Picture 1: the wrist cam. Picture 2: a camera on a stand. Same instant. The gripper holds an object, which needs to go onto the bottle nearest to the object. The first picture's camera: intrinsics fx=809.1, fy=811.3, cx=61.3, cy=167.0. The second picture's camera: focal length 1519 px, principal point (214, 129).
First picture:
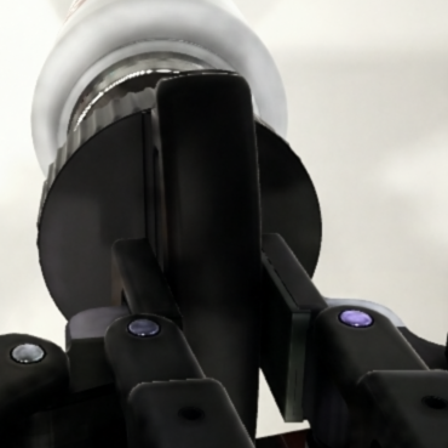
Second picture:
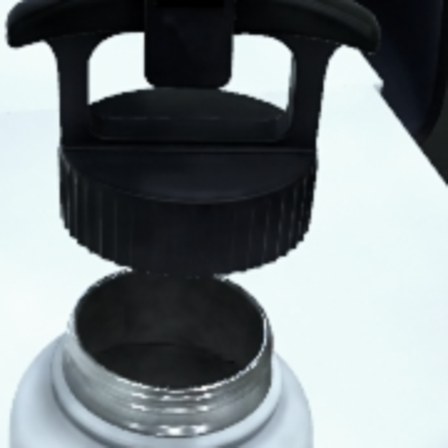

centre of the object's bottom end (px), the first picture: (167, 210)
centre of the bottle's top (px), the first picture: (161, 158)
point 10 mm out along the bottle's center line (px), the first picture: (162, 169)
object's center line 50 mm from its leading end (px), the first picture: (200, 296)
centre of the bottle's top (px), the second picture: (171, 323)
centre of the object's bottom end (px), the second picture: (185, 212)
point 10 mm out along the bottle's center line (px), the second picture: (173, 295)
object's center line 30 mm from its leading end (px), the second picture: (190, 113)
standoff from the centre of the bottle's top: 38.2 mm
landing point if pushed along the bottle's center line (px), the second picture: (175, 322)
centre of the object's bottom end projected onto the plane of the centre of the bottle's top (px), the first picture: (162, 162)
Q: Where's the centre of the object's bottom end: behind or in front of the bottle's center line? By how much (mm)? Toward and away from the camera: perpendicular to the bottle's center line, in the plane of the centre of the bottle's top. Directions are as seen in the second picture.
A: behind, 0.6 mm
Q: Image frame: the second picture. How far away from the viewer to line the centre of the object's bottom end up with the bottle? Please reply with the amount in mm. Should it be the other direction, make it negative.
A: -0.6
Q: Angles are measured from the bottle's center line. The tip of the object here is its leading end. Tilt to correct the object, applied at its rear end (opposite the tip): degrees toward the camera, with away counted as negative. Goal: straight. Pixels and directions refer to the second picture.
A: 5°
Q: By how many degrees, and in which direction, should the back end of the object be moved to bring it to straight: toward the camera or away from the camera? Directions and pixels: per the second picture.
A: 5°, toward the camera
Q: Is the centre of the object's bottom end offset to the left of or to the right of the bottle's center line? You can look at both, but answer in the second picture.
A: right
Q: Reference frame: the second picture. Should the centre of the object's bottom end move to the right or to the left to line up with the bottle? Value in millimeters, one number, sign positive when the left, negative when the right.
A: 1.2
